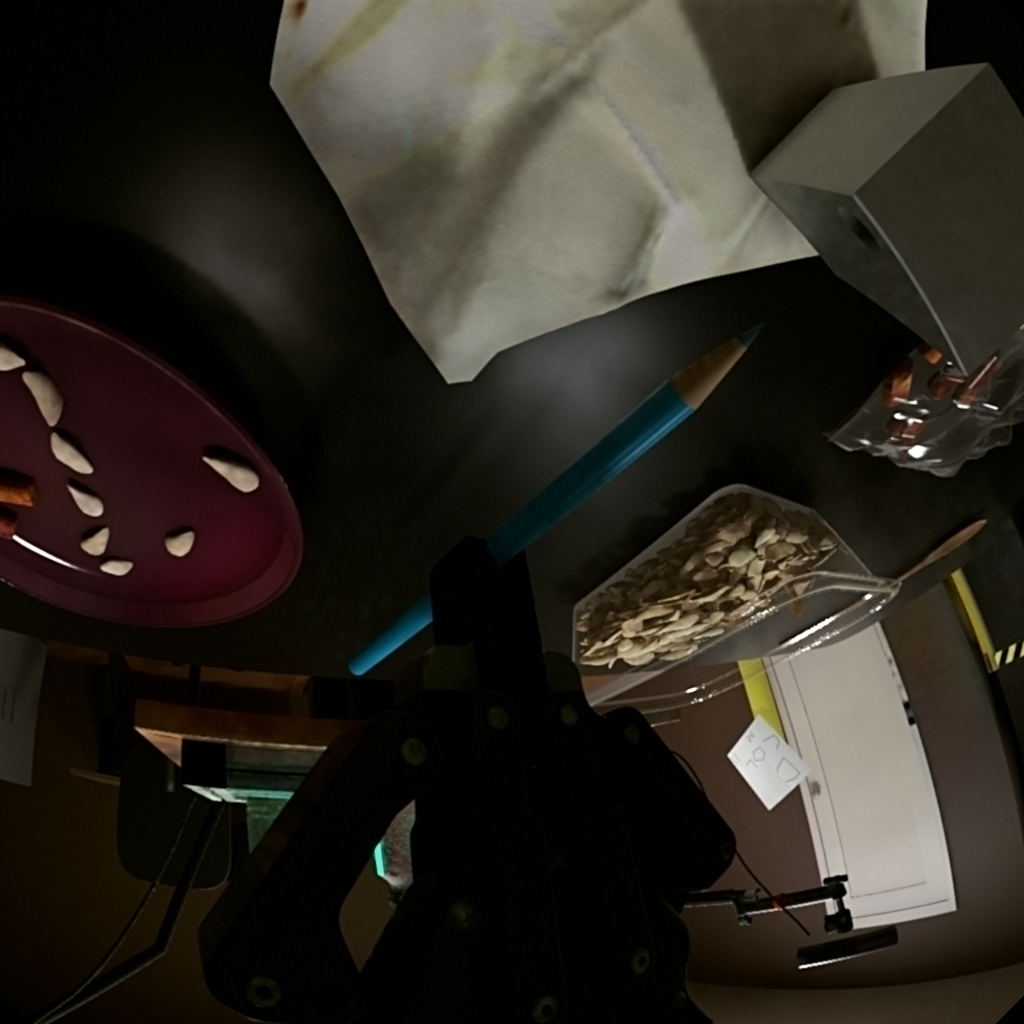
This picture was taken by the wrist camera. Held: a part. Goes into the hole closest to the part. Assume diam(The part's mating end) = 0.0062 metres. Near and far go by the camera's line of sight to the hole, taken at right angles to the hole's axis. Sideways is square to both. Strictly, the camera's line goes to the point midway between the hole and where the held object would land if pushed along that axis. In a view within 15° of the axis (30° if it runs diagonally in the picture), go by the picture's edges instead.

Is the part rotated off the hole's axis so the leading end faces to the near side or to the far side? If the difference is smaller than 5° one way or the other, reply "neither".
neither

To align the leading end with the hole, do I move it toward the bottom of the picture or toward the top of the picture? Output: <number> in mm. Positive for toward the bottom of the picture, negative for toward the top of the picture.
0

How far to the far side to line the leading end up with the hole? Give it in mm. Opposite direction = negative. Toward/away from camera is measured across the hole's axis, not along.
-2

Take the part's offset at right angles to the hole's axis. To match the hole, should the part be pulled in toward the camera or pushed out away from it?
Pulled in

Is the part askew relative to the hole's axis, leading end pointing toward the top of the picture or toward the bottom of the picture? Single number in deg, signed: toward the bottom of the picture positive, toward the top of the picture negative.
+2
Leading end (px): (767, 320)
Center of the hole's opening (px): (860, 230)
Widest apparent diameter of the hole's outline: 64 px
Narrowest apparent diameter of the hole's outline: 13 px
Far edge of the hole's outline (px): (855, 234)
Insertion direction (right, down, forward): [0.56, -0.54, -0.63]
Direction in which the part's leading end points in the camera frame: [0.58, -0.52, -0.62]
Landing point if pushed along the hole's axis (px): (860, 233)
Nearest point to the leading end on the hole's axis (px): (765, 318)
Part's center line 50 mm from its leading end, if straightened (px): (579, 490)
